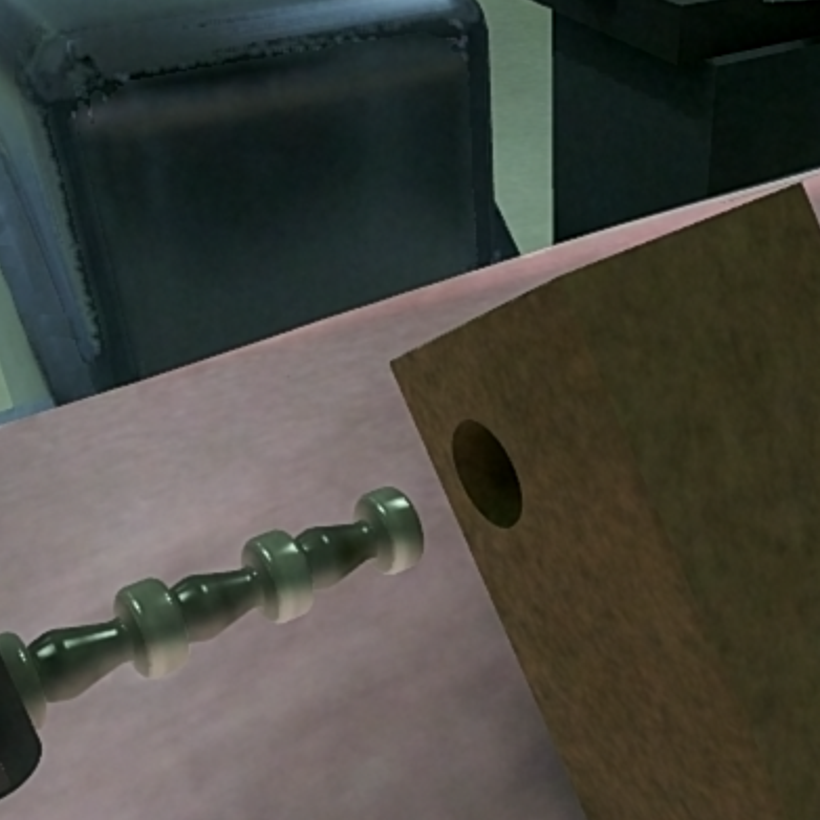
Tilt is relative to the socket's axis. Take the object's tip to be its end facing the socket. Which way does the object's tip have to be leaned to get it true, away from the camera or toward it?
Toward
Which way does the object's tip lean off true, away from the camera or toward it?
Away
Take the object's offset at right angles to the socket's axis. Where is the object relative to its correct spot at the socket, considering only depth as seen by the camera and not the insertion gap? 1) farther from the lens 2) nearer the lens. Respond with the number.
2
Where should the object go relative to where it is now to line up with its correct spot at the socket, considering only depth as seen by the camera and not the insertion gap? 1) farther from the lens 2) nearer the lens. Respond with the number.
1
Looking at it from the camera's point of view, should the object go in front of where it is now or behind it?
behind
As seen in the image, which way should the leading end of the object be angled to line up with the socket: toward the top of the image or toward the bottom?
top
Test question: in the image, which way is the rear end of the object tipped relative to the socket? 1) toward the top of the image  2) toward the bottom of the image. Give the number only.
1
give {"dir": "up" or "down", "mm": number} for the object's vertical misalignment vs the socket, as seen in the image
{"dir": "down", "mm": 1}
